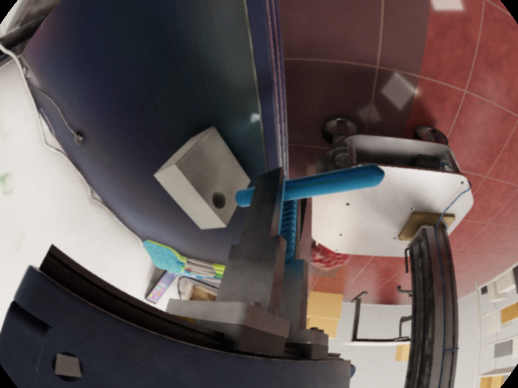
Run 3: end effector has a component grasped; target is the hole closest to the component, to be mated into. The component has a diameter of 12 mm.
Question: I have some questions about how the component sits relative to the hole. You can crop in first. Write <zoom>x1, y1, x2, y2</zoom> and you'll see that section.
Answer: <zoom>180, 170, 280, 270</zoom>
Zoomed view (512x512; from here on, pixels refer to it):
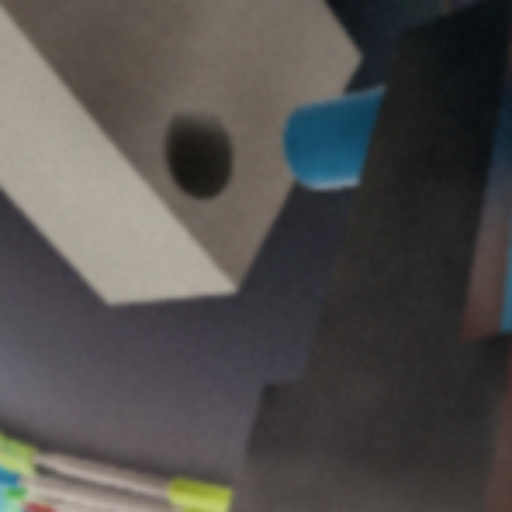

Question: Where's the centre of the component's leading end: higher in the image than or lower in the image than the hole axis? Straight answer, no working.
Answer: lower

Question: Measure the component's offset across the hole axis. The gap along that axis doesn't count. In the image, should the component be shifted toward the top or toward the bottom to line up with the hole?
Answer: Toward the top

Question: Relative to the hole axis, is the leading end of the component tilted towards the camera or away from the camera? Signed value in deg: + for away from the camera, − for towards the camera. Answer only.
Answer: 4

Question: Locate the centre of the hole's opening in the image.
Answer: (199, 152)

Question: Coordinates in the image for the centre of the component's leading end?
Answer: (312, 146)

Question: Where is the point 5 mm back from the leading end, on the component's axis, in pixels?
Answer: (339, 141)

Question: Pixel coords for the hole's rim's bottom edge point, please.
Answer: (209, 199)

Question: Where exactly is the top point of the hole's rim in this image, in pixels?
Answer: (189, 105)

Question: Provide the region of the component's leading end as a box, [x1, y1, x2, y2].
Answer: [281, 103, 341, 189]

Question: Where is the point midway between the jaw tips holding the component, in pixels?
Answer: (511, 83)

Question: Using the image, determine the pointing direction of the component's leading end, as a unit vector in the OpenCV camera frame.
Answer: [-0.78, 0.14, 0.61]

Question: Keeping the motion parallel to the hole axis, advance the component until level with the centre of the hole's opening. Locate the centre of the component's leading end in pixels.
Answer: (203, 168)
